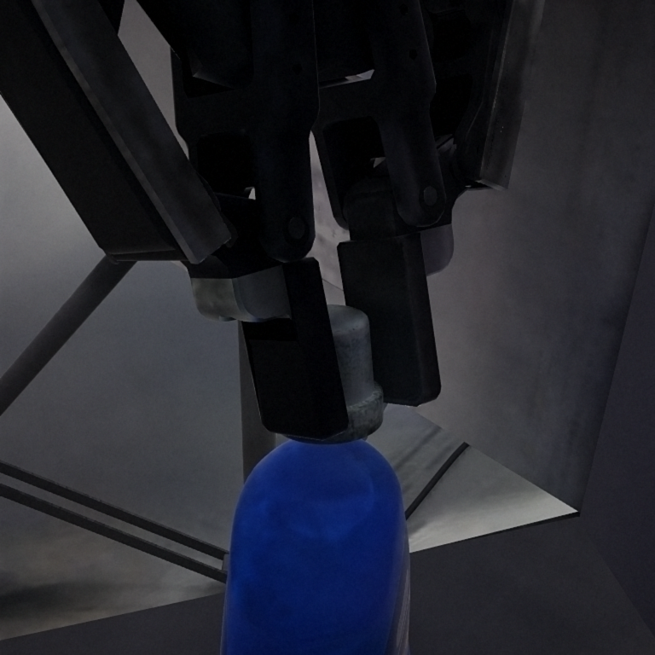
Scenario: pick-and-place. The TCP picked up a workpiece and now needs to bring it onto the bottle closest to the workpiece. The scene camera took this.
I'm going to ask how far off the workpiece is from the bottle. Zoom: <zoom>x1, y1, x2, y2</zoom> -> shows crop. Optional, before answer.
<zoom>190, 320, 400, 530</zoom>
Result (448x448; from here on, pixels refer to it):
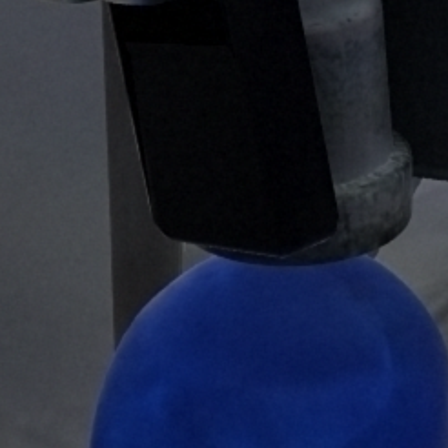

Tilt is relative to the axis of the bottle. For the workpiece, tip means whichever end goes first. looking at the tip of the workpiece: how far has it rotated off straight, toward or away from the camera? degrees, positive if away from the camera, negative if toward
-18°

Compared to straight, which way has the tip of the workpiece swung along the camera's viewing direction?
Toward the camera
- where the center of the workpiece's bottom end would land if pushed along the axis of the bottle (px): (291, 265)
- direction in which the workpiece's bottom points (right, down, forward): [0.02, 0.93, 0.36]

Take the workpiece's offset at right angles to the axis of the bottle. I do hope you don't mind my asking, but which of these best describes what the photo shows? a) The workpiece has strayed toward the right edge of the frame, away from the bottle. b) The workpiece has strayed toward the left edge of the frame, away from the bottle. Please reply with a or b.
a

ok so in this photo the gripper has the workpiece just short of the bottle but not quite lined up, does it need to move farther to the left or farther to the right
farther to the left
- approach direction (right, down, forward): [-0.02, 0.78, 0.63]
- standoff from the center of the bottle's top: 7.6 mm
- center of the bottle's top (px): (280, 310)

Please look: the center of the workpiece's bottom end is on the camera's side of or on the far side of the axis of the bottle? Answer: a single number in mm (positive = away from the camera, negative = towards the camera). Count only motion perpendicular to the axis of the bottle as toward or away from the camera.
+6.9

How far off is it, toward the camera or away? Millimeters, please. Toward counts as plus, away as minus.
-6.9 mm
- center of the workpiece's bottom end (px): (293, 214)
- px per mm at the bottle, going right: 9.4
